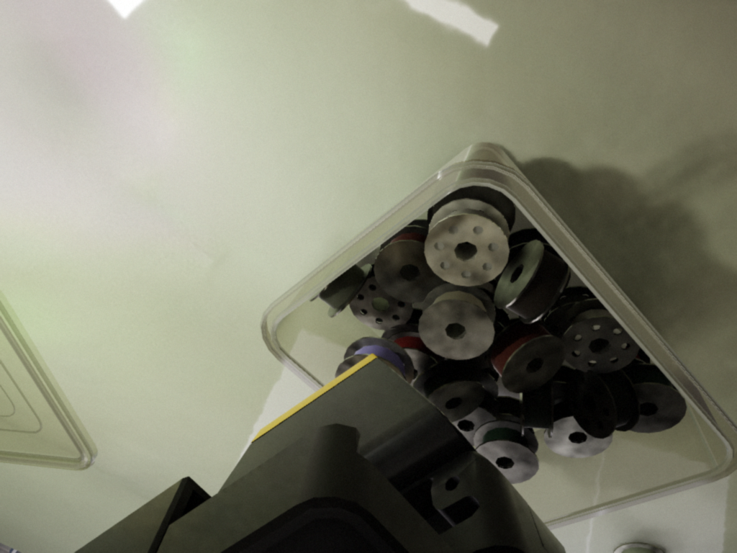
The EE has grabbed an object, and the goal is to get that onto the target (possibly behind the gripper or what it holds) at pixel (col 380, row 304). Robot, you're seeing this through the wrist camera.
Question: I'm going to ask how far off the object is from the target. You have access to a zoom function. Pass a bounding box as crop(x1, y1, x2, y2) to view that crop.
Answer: crop(310, 240, 510, 440)
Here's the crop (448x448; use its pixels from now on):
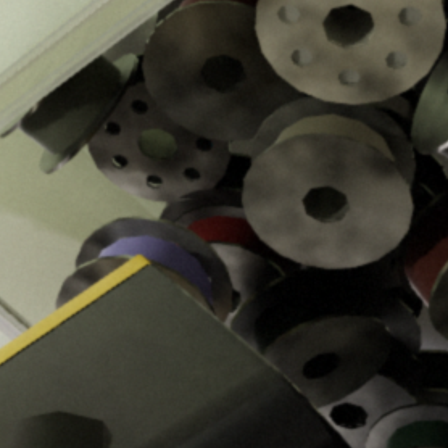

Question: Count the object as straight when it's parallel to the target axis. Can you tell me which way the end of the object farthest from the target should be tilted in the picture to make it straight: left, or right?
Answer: Right

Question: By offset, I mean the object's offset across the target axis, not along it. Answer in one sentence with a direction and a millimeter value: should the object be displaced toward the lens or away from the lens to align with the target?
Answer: It should be displaced 4 mm toward the lens.

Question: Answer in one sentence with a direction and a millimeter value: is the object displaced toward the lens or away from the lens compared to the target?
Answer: It is displaced 4 mm away from the lens.

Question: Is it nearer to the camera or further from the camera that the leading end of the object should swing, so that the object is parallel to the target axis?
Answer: nearer

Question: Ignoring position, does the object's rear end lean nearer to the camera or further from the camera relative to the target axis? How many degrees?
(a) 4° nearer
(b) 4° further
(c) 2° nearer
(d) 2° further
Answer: a

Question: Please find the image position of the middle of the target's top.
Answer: [157, 145]

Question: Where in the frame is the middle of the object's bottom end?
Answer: [153, 283]

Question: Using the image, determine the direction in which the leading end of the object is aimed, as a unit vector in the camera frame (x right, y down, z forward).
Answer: [0.26, -0.48, 0.84]

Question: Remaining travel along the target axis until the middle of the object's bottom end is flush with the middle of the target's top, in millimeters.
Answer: 23 mm

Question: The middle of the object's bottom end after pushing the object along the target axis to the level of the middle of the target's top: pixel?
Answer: [184, 175]

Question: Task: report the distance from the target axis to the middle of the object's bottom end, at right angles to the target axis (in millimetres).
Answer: 6
